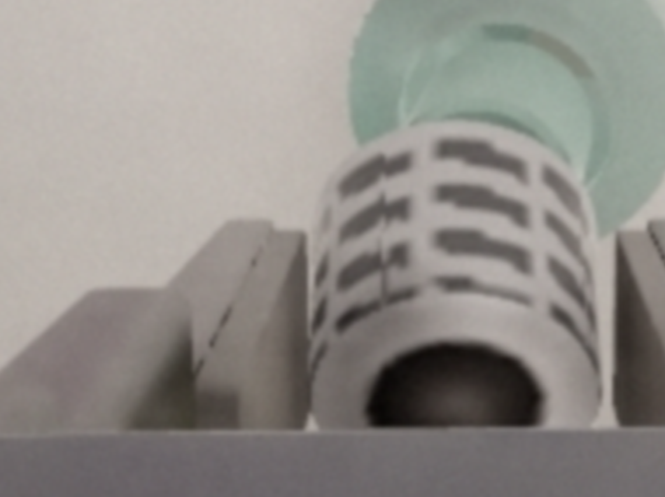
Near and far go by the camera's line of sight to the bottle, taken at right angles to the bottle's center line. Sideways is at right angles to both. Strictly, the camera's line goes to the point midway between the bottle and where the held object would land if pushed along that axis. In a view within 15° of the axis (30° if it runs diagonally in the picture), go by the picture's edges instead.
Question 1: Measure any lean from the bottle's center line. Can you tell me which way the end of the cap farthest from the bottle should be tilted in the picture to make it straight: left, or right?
Left
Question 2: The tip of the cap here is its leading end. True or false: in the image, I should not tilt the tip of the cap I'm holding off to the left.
True
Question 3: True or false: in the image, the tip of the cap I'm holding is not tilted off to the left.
False
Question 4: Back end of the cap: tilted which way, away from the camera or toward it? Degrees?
Away from the camera, 13°
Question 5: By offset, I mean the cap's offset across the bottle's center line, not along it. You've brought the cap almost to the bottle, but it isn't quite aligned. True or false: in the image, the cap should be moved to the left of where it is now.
False
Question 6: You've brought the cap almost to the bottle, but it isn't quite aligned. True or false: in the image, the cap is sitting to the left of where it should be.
True
